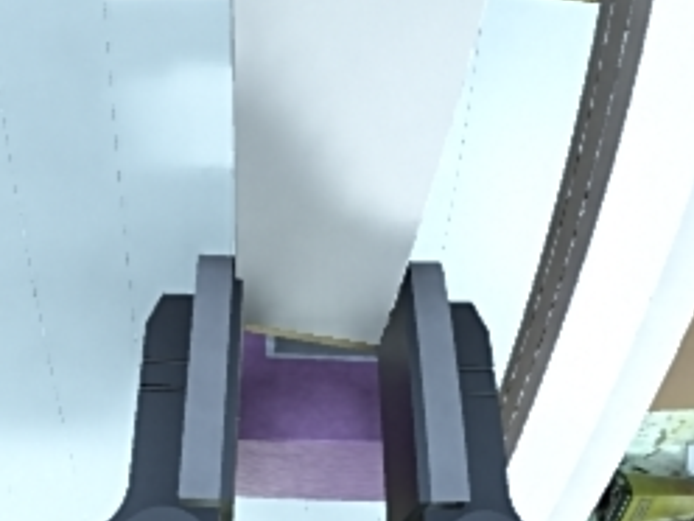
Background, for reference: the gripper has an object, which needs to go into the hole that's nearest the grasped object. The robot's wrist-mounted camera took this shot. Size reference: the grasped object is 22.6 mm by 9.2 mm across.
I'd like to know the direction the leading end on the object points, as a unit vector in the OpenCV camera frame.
[0.04, 0.52, 0.85]
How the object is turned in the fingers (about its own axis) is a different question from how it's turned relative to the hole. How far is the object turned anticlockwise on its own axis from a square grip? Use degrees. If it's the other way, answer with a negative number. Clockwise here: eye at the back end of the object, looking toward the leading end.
-9
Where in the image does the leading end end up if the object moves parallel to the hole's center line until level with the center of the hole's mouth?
[299, 383]
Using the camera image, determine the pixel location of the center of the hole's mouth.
[341, 326]
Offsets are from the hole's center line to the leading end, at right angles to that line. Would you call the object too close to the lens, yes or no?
Yes
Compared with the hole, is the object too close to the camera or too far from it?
Too close
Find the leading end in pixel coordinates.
[308, 328]
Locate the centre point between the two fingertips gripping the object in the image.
[316, 327]
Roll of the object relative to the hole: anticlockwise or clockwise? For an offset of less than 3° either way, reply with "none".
Clockwise
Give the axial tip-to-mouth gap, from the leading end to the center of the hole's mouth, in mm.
21.9
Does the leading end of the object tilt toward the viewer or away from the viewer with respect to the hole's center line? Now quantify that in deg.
0°
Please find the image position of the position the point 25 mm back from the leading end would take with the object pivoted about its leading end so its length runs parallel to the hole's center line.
[321, 240]
